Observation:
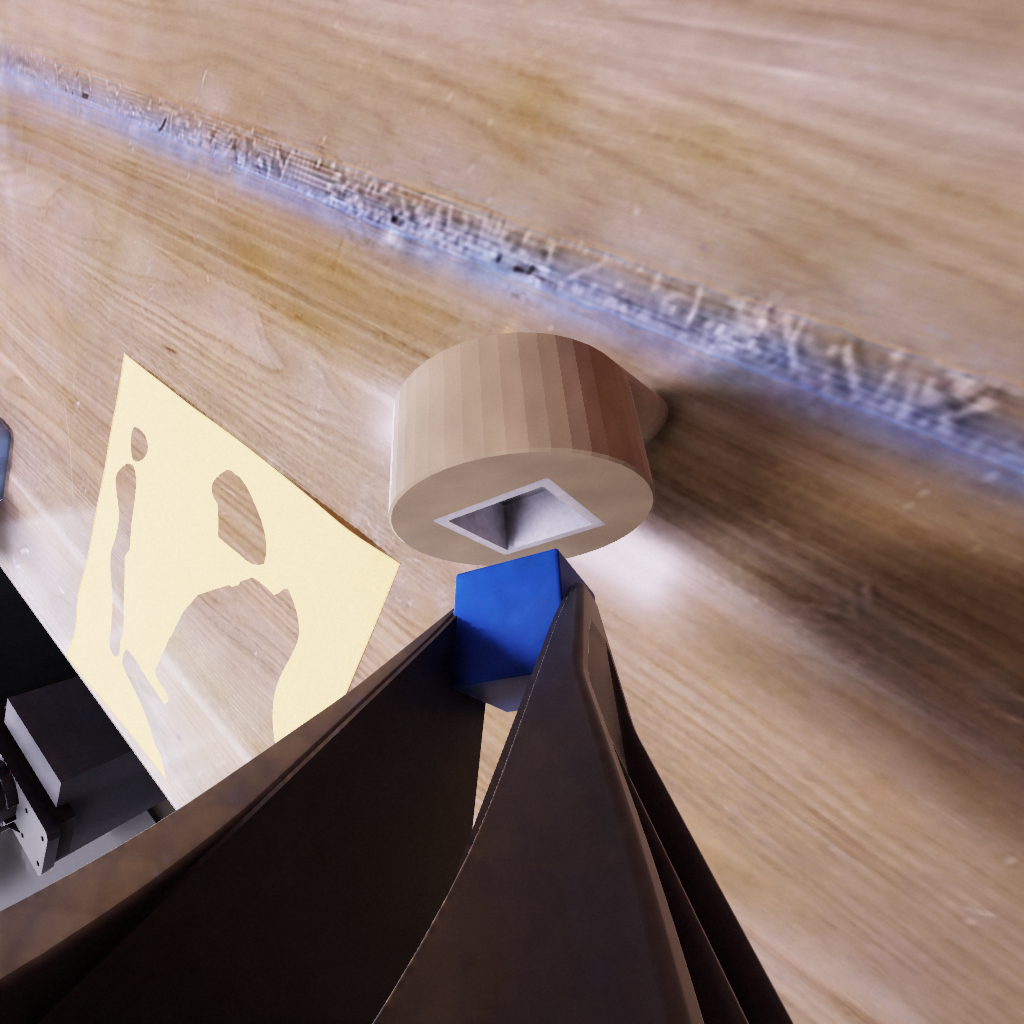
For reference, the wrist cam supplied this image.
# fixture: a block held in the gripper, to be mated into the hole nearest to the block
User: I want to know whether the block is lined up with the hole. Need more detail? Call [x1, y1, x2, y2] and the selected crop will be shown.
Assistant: [360, 440, 710, 790]
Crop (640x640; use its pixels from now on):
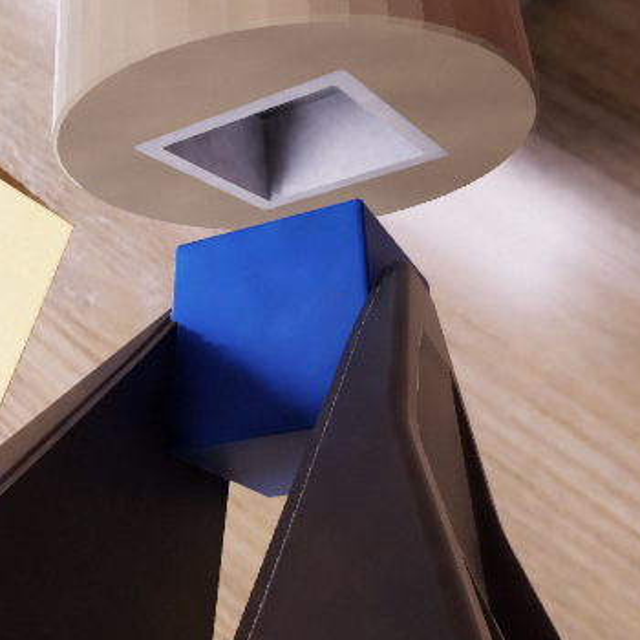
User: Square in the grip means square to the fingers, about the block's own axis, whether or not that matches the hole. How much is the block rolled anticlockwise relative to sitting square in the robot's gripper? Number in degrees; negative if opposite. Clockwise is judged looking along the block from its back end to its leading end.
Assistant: 3
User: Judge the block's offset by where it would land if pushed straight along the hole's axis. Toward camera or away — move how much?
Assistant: 5 mm away from the camera.
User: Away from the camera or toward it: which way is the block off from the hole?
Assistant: toward
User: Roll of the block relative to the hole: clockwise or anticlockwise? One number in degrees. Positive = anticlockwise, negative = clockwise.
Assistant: -7
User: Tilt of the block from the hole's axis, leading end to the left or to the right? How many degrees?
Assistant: 3 degrees right
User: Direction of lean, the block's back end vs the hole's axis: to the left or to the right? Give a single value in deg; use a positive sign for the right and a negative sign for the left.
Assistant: -3
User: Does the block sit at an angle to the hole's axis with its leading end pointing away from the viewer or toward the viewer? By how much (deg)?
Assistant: 10 degrees away
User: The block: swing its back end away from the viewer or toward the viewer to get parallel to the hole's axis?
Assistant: Away
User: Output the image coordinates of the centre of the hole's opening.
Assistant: (297, 151)
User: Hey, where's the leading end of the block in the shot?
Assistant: (307, 263)
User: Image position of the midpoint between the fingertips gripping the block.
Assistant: (296, 298)
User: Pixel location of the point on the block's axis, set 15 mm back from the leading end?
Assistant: (311, 375)
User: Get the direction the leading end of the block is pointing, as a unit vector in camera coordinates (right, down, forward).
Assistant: [-0.02, -0.81, 0.59]
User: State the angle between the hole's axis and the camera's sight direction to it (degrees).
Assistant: 66
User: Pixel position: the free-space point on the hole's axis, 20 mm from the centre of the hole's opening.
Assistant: (309, 285)
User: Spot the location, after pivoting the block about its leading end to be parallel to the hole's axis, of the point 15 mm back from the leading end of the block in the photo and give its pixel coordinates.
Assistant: (318, 381)
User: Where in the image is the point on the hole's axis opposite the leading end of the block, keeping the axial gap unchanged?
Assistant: (308, 273)
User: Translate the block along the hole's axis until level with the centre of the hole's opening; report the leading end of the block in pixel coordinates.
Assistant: (295, 136)
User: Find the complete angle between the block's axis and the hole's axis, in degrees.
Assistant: 11
